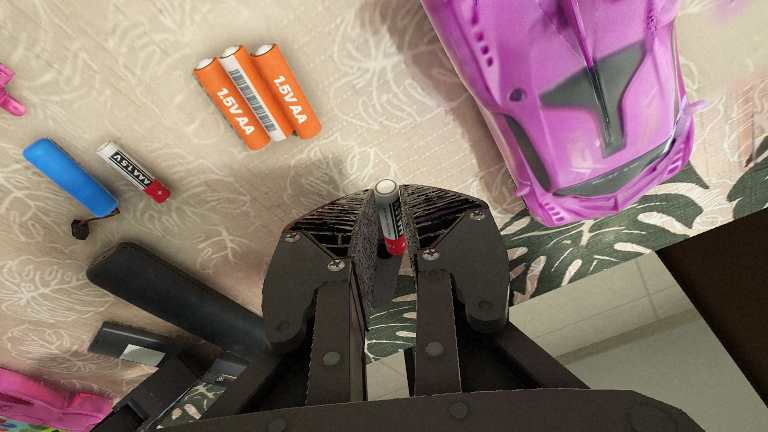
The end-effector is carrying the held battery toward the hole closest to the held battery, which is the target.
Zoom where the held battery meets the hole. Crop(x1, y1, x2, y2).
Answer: crop(340, 190, 440, 290)
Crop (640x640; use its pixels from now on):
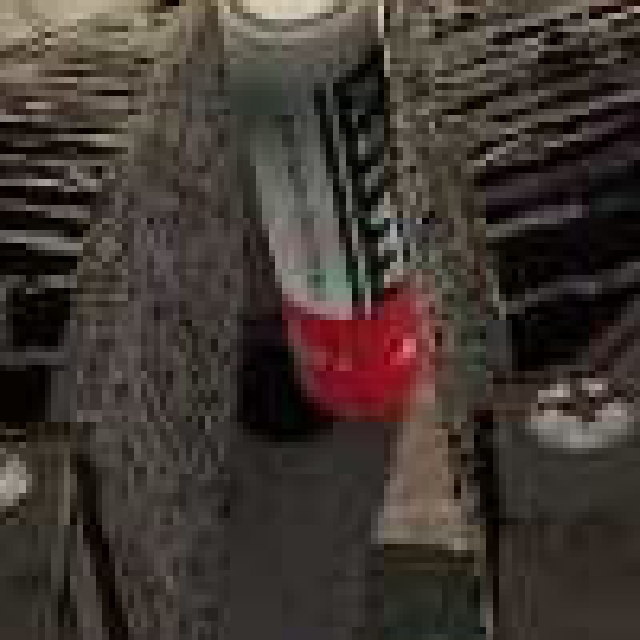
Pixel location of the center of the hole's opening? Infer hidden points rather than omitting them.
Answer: x=285, y=375
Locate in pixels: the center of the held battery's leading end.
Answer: x=366, y=371
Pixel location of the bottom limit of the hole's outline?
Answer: x=285, y=443
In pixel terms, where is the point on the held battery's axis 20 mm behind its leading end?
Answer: x=336, y=211
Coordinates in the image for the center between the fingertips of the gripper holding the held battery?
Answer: x=309, y=39
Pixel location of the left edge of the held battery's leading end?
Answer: x=302, y=377
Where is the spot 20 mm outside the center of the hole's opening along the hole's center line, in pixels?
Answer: x=296, y=345
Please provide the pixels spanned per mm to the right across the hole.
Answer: 11.4
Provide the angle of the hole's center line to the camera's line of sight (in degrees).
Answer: 7
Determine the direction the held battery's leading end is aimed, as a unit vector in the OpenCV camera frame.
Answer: [0.13, 0.63, 0.76]
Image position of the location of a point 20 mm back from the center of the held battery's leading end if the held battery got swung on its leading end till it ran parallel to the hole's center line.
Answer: x=387, y=337
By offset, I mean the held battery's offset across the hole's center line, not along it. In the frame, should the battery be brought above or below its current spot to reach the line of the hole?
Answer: Above
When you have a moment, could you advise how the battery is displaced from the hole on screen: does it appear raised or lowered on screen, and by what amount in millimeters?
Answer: Lowered, 2.8 mm
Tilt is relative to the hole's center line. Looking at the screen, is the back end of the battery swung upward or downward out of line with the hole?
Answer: upward
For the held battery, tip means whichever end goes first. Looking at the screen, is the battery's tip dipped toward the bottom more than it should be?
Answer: Yes
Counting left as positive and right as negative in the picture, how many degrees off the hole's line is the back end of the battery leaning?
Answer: 10°
